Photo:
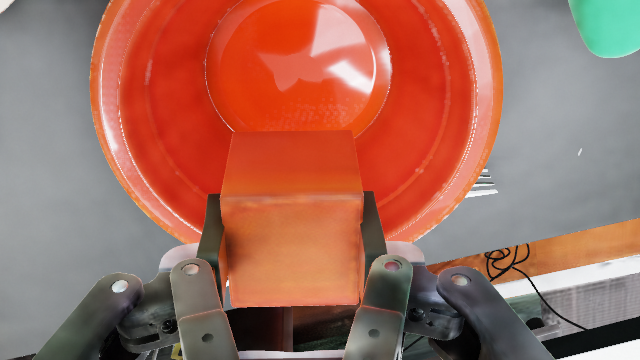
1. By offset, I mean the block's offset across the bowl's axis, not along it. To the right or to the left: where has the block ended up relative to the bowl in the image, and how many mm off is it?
To the left, 2 mm

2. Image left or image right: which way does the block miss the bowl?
Image left

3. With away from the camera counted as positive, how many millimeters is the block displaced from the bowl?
13 mm

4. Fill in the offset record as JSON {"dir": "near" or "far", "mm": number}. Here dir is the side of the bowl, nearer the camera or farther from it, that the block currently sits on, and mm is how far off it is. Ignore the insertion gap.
{"dir": "far", "mm": 13}
